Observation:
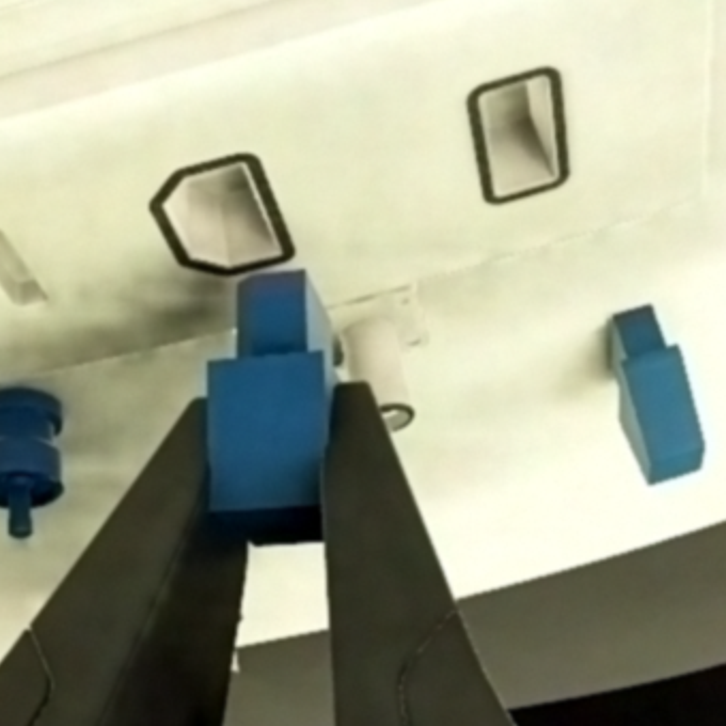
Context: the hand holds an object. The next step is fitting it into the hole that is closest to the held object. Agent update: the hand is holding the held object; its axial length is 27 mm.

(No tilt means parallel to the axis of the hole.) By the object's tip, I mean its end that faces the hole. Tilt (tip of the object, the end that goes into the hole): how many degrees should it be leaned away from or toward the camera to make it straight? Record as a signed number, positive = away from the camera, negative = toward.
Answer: 12°
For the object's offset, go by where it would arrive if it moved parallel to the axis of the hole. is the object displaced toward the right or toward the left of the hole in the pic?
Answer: toward the right
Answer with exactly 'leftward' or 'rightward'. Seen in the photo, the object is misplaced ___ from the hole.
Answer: rightward
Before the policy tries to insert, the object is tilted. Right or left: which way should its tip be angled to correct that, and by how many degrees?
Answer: Left, 8 degrees
